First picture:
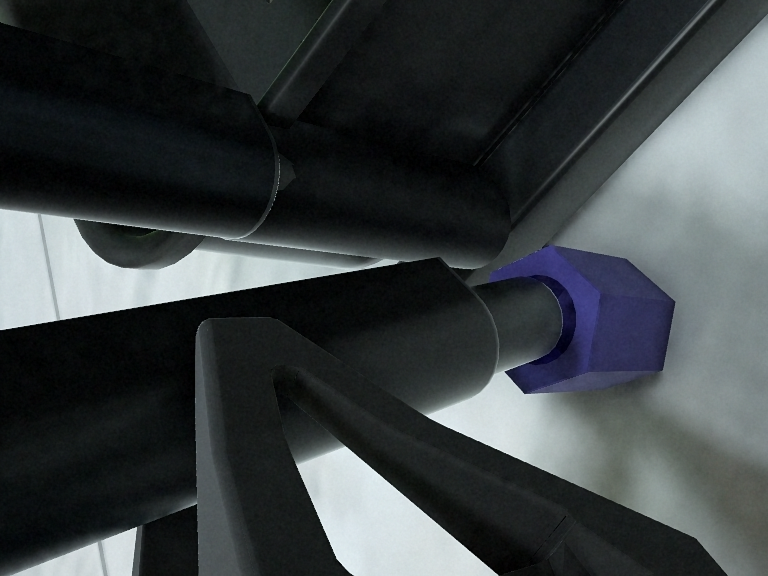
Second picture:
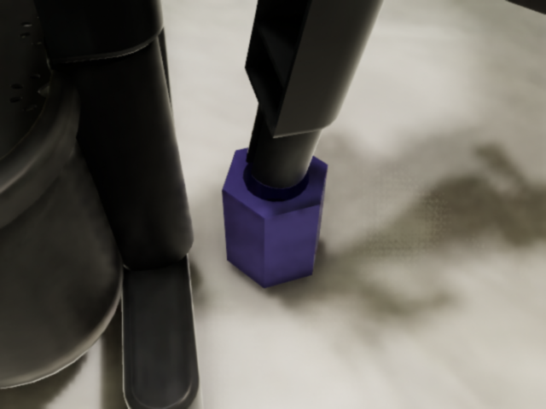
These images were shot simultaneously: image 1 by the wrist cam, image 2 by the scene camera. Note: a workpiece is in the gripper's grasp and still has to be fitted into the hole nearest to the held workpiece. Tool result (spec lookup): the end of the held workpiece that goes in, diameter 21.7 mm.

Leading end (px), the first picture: (527, 317)
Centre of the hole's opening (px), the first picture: (536, 319)
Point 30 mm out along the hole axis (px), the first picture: (466, 315)
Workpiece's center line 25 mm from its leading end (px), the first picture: (470, 333)
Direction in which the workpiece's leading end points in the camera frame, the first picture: [0.66, -0.13, 0.74]
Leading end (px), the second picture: (276, 165)
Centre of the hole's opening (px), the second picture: (276, 176)
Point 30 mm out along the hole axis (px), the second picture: (277, 112)
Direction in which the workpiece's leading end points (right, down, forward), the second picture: [-0.18, 0.56, 0.81]
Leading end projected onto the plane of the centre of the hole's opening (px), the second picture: (275, 174)
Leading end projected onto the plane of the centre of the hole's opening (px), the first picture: (538, 318)
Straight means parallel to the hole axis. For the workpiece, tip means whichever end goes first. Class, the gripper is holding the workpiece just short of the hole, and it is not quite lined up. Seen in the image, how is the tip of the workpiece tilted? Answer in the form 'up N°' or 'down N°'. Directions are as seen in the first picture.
up 11°
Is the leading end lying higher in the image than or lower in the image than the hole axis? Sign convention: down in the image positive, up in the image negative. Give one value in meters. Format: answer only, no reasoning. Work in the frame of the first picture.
-0.0005
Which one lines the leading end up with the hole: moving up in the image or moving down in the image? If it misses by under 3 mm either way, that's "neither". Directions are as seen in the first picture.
neither
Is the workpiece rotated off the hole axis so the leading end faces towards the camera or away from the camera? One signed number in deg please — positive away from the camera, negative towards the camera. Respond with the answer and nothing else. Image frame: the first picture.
1
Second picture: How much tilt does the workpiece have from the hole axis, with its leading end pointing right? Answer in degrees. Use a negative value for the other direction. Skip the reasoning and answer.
-10
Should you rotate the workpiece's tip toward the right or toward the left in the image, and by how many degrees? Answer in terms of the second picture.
Toward the right, 10°
